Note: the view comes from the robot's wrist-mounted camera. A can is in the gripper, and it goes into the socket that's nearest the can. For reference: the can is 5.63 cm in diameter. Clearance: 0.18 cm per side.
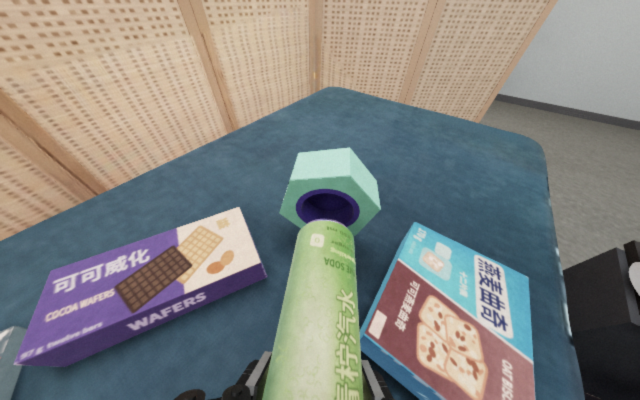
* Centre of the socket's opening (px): (327, 211)
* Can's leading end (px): (325, 234)
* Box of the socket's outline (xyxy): [301, 193, 353, 227]
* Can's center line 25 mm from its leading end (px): (324, 256)
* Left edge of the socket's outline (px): (301, 209)
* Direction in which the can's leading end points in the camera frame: [0.08, -0.65, 0.75]
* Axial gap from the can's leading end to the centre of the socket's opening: 31.7 mm
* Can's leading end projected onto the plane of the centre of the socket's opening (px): (328, 211)
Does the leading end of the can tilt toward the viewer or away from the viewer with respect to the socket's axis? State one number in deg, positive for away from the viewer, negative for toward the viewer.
6
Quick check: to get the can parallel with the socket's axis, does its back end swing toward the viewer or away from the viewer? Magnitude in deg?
6 degrees away
